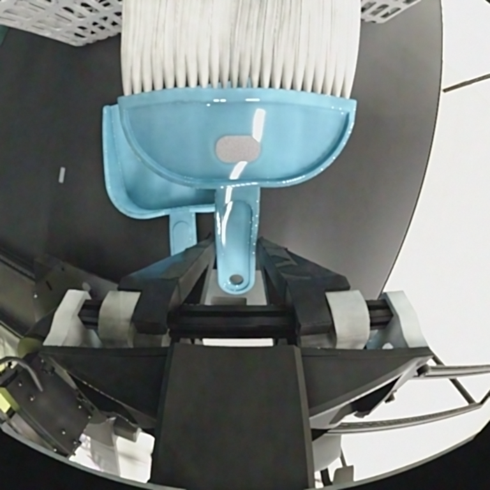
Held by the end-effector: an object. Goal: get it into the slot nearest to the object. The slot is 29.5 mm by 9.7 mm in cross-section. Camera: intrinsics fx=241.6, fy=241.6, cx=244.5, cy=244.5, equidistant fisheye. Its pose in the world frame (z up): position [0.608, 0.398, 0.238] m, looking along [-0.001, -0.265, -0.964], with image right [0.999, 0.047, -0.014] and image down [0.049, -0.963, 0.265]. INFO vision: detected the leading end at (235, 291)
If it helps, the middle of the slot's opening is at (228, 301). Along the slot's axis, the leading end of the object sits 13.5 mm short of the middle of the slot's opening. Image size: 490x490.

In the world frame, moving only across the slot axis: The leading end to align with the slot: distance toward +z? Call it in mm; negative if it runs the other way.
-0.2

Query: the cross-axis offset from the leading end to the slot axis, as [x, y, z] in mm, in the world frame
[-5.5, 0.1, -0.2]

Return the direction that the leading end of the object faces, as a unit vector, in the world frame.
[0.00, -0.94, -0.33]

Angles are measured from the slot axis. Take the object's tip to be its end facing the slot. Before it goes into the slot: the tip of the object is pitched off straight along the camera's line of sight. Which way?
Toward the lens

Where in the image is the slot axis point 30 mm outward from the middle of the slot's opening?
(228, 276)

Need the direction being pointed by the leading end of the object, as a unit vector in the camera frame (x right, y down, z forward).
[-0.04, 0.82, 0.57]

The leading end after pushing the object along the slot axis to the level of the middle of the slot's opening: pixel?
(235, 302)
